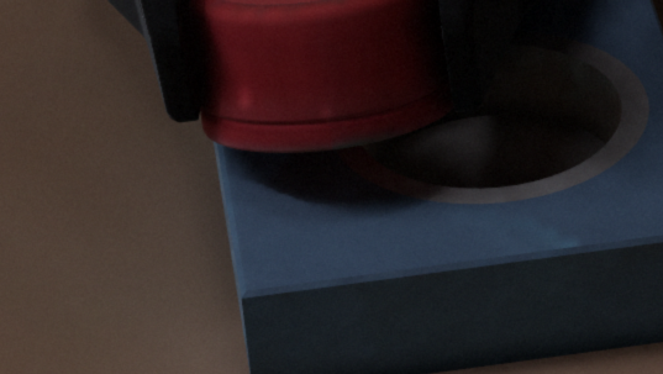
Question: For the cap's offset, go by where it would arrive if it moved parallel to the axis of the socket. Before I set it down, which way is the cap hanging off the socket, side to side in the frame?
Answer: Left

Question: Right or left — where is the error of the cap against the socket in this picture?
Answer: Left

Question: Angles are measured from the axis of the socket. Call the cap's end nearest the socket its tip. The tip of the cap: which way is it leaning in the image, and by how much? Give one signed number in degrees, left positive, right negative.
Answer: -2°

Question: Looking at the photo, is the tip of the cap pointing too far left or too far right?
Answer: It's pointing too far right.

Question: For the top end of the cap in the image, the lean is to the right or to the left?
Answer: left

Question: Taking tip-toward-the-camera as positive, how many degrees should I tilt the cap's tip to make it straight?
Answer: -15 degrees

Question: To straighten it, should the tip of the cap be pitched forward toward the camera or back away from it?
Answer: The tip should be pitched back away from the camera.

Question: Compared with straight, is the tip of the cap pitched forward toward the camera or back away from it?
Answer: The tip is pitched forward toward the camera.

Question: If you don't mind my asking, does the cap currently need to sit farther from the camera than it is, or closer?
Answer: farther

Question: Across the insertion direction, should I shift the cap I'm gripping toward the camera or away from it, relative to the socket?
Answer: I should shift it away from the camera.
